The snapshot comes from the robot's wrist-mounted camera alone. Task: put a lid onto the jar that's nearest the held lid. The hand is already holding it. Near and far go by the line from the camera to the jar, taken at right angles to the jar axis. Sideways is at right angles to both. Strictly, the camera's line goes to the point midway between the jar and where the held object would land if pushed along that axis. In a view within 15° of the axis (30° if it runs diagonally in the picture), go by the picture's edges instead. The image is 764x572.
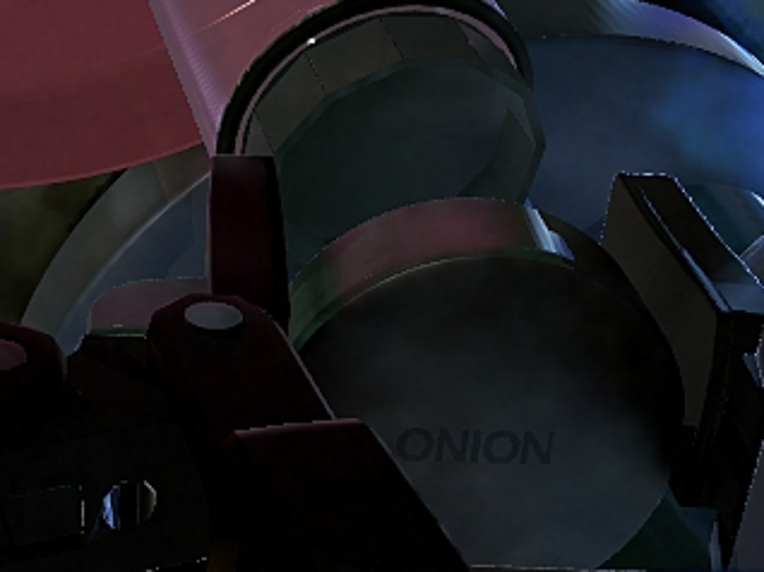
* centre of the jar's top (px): (404, 180)
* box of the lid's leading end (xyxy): [253, 196, 650, 543]
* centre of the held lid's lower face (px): (452, 379)
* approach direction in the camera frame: [-0.26, -0.64, 0.72]
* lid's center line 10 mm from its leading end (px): (469, 429)
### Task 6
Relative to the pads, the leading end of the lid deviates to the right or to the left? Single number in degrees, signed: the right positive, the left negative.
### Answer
0
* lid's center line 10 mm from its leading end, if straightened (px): (487, 449)
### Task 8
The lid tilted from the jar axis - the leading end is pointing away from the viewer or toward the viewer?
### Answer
away
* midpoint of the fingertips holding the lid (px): (425, 239)
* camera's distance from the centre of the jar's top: 17.9 cm
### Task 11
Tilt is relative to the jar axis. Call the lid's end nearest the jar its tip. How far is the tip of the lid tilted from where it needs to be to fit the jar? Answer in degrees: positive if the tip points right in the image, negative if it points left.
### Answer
+4°
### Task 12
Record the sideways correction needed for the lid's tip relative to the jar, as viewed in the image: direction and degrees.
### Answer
Left, 4°
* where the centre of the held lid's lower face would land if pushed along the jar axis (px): (360, 199)
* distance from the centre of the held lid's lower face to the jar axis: 6 mm
